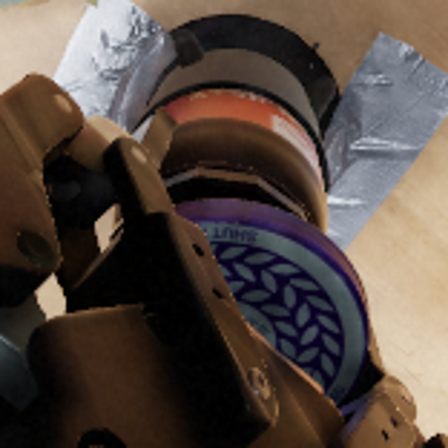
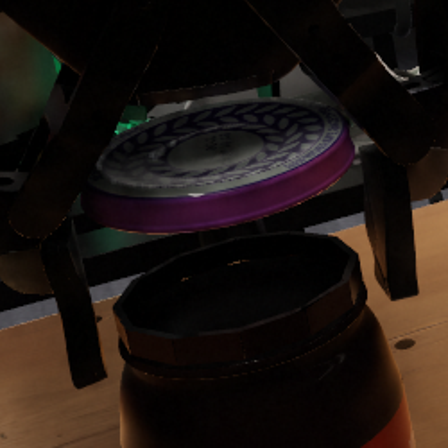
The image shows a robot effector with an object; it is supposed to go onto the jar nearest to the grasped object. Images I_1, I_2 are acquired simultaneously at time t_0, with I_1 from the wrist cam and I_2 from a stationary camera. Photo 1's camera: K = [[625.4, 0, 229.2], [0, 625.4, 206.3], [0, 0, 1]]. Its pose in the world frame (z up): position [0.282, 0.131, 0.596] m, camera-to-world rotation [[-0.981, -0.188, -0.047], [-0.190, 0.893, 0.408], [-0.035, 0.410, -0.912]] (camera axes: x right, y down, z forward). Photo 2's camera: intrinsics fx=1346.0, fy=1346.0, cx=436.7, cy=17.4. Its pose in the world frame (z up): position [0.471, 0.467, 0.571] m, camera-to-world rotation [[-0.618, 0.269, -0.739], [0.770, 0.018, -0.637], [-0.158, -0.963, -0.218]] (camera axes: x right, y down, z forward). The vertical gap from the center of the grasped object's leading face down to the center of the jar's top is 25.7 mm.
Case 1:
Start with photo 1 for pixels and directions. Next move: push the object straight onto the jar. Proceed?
No. Swing the object's rear end 3 degrees to the near side, pivoting on its leading end. Shift the object 4.6 mm left and 3.0 mm to the far side. Then guide it straight on.
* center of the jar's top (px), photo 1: (213, 276)
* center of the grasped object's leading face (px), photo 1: (227, 323)
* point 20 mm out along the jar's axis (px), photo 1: (208, 317)
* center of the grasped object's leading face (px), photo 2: (220, 173)
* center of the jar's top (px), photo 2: (236, 279)
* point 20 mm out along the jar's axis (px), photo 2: (221, 203)
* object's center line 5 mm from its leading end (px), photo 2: (216, 154)
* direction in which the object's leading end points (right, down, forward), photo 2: [0.13, 0.95, 0.27]
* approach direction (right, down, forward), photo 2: [0.16, 0.96, 0.22]
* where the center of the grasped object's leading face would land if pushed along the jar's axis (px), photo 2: (240, 270)
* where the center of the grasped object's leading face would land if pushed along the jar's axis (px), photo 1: (230, 269)
